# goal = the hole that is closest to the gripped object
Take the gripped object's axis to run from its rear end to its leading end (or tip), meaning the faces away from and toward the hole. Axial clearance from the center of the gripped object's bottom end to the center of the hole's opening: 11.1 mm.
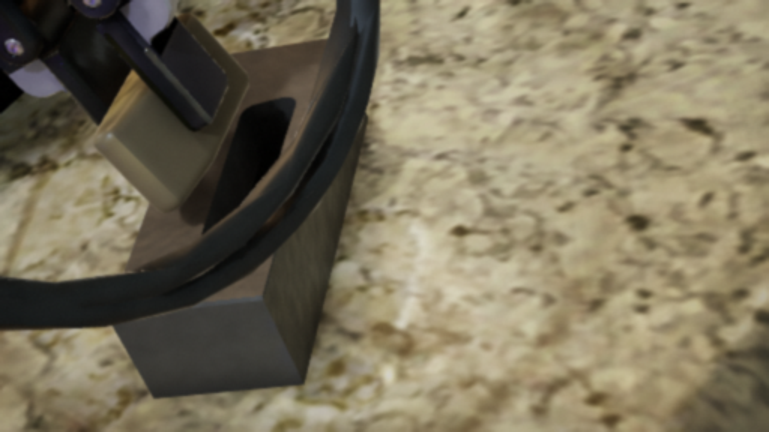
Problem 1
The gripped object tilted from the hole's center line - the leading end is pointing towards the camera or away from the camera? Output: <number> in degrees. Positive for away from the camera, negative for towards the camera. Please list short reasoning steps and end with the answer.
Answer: If it were straight, the gripped object would be seen about 56° from end-on
It's seen about 71° from end-on
Its rear end leans 71 - 56 = 15° away from the camera, so its leading end points towards the camera
Answer: -15
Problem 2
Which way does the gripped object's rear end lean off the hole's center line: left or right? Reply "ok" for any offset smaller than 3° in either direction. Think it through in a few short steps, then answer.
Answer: Leading end at [210, 146]
10 mm back along its center line: [185, 118]
If it were straight, that would be at [196, 117]
The difference has a component of 10.8 px left
At about 3.91 px/mm, that's 10.8 / 3.91 = 2.8 mm
Its rear end leans asin(2.8 / 10) = 16° that way, so its leading end points right
Answer: left
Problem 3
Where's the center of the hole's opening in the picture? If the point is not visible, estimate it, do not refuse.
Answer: [250, 166]
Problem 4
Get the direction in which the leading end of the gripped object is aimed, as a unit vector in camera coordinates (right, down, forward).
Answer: [0.60, 0.69, 0.41]
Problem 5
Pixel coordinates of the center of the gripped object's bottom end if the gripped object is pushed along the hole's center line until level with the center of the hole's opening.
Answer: [225, 177]
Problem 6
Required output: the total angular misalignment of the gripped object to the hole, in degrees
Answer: 22
